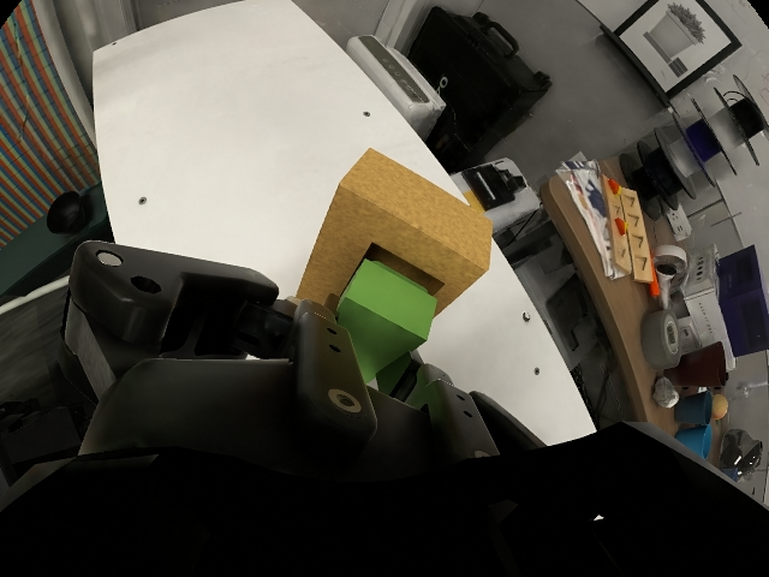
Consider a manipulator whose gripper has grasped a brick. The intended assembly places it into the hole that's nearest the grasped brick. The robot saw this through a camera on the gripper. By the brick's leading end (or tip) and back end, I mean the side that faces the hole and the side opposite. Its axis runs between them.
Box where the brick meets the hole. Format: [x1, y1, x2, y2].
[280, 150, 520, 390]
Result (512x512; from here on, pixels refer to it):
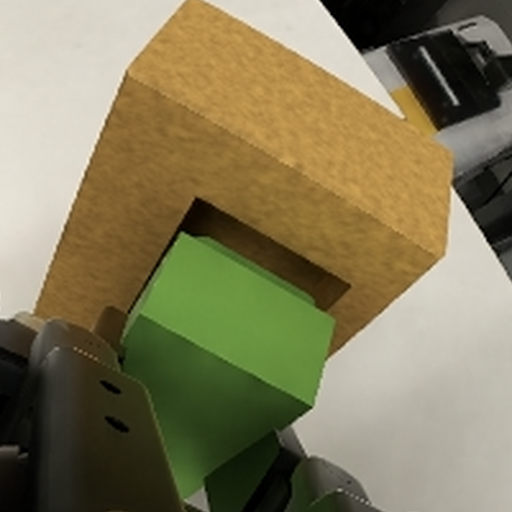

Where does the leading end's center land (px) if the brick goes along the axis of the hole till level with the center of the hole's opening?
(202,332)

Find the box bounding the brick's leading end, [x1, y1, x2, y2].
[108, 229, 322, 416]

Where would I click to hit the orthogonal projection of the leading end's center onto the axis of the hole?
(204,335)

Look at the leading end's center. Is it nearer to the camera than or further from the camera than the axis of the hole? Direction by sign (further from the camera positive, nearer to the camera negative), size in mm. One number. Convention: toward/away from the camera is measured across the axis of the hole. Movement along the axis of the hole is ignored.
1.8

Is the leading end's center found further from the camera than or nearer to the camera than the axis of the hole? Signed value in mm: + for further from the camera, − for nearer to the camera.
1.8

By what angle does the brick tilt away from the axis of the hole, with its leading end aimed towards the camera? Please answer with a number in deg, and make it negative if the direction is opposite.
0

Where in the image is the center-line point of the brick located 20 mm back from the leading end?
(168,415)

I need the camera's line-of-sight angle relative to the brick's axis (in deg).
55 degrees

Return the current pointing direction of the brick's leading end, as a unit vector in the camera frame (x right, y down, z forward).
[0.29, -0.72, 0.63]

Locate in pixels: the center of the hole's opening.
(206,328)

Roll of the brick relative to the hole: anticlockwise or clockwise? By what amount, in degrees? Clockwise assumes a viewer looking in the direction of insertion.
0 degrees
